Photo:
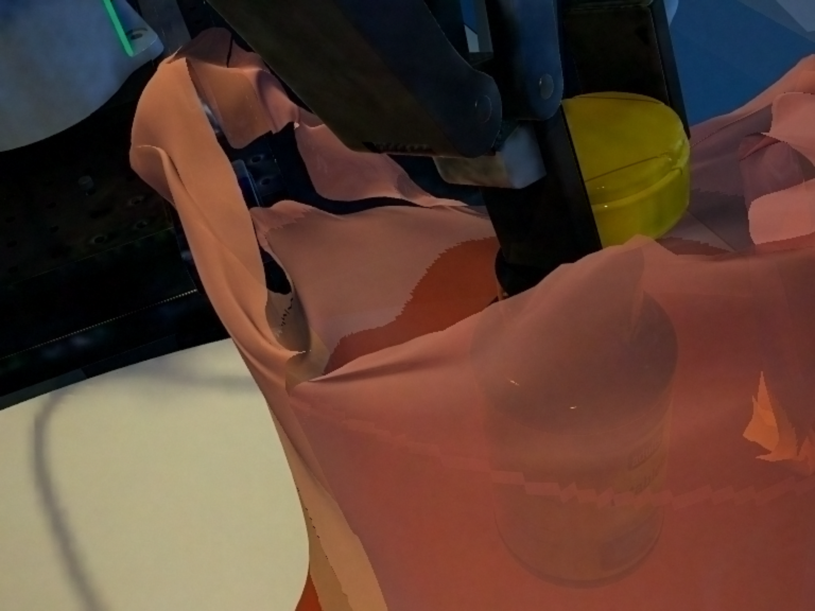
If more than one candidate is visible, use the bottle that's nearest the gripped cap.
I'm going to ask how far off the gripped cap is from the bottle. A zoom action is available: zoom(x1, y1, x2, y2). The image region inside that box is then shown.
zoom(450, 60, 760, 370)
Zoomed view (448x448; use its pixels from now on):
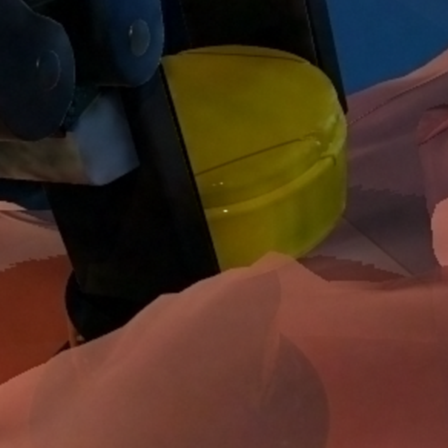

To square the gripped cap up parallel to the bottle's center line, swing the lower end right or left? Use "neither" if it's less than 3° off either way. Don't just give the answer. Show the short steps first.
Lower end at (214, 202)
10 mm back along its center line: (207, 150)
If it were straight, that would be at (214, 151)
The difference has a component of 7.3 px left
At about 6.73 px/mm, that's 7.3 / 6.73 = 1.1 mm
Its top leans asin(1.1 / 10) = 6° that way, so its lower end points right
Answer: Left

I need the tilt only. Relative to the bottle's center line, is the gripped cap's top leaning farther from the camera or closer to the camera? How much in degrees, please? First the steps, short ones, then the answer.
If it were straight, the gripped cap would be seen about 50° from end-on
It's seen about 54° from end-on
Its top leans 54 - 50 = 4° farther from the camera, so its lower end points closer to the camera
Answer: 4° farther

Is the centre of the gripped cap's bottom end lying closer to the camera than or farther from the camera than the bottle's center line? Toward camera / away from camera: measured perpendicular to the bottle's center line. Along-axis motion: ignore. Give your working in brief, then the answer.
Lower end at (214, 202), bottle at (171, 290)
Gap along the axis ≈ 4.7 mm
Pushed straight on, it lands at (214, 225)
Its miss has a component of 63.6 px farther from the camera
Scale that way ≈ 4.29 px/mm
Offset = 63.6 / 4.29 = 14.8 mm
Answer: Farther

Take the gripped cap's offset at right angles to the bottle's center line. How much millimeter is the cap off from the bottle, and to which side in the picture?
6.9 mm to the right

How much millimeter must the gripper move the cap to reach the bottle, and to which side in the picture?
6.9 mm to the left
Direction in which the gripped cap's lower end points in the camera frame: [0.25, 0.73, 0.63]
